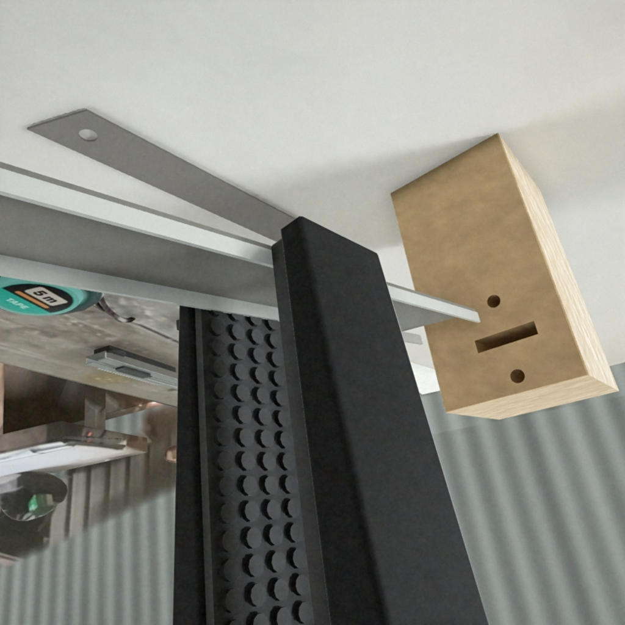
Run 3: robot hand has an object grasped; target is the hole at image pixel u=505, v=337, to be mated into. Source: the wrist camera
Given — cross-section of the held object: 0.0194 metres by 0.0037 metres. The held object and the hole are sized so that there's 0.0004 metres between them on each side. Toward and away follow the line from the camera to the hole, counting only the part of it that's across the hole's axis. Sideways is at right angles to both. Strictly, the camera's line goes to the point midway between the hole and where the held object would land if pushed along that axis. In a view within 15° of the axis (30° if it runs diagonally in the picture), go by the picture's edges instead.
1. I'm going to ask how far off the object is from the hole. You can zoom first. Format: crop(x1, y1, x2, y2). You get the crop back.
crop(370, 190, 620, 440)
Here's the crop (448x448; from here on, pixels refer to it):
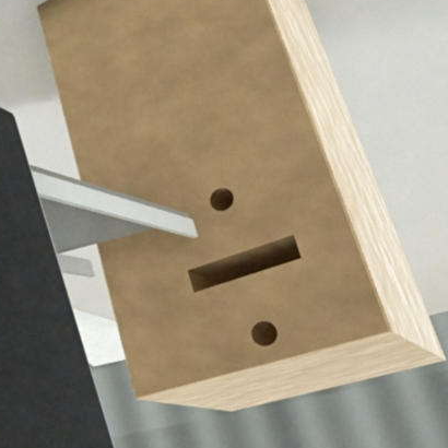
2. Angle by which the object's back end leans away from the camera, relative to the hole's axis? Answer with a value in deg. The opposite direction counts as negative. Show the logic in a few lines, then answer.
If it were straight, the object would be seen about 27° from end-on
It's seen about 28° from end-on
Its back end leans 28 - 27 = 1° away from the camera, so its leading end points towards the camera
Answer: 1
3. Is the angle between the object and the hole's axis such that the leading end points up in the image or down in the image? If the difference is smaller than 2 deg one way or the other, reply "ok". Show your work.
Leading end at (139, 247)
20 mm back along its center line: (73, 232)
If it were straight, that would be at (80, 221)
The difference has a component of 12.6 px down in the image
At about 6.94 px/mm, that's 12.6 / 6.94 = 1.8 mm
Its back end leans asin(1.8 / 20) = 5° that way, so its leading end points up in the image
Answer: Up
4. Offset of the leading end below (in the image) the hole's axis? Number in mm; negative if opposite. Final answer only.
4.7
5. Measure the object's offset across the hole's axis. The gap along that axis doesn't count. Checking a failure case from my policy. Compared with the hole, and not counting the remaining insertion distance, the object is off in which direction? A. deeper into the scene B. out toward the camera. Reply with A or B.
A
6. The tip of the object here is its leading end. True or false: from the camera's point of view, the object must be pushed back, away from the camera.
False
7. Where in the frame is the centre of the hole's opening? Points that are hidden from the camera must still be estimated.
(242, 264)
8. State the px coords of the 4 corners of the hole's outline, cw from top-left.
(187, 270), (293, 234), (301, 258), (194, 292)
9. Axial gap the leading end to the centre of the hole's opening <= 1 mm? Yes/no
No
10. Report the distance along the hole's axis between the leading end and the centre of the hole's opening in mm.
31.9 mm
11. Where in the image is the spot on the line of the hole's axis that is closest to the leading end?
(174, 230)
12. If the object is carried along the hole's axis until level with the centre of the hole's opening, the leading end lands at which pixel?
(211, 278)
